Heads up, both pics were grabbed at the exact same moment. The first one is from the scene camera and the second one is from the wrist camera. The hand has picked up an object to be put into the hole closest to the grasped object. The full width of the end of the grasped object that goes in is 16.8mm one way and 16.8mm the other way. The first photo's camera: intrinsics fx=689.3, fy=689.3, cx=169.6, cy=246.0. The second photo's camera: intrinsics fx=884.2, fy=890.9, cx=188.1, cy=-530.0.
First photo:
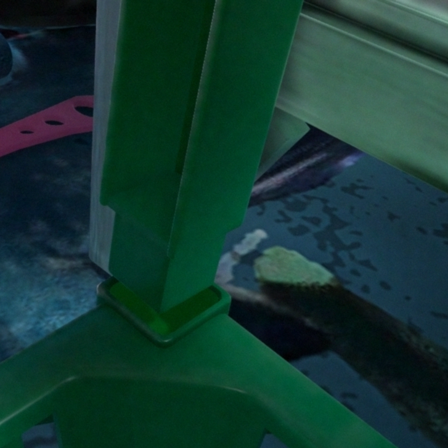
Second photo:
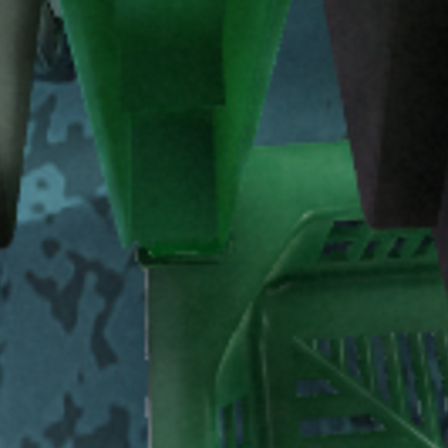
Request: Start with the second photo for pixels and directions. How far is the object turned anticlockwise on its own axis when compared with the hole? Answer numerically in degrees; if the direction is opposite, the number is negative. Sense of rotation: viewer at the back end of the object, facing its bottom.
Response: -1

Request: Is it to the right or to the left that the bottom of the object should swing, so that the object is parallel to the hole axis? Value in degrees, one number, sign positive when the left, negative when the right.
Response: 0

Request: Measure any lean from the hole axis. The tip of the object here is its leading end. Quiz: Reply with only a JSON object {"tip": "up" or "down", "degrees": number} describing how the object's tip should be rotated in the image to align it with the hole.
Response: {"tip": "up", "degrees": 4}

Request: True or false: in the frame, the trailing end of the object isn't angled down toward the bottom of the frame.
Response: True
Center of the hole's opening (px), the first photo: (164, 291)
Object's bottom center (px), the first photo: (160, 279)
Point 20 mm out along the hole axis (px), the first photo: (175, 216)
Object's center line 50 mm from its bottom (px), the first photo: (203, 55)
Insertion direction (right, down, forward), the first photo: [-0.10, 0.76, 0.65]
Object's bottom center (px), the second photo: (173, 195)
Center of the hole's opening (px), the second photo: (183, 198)
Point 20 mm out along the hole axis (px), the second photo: (183, 187)
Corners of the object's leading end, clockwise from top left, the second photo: (134, 149), (209, 145), (214, 243), (134, 248)
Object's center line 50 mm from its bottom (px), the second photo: (173, 142)
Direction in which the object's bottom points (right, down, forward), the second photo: [-0.01, 0.74, 0.67]
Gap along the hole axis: 1.5 mm
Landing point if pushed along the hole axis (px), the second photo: (173, 195)
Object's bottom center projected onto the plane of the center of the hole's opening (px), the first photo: (159, 284)

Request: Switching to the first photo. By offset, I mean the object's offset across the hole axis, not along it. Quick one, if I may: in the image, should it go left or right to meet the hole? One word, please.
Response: right

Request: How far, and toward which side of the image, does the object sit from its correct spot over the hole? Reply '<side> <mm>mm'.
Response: left 1.3mm
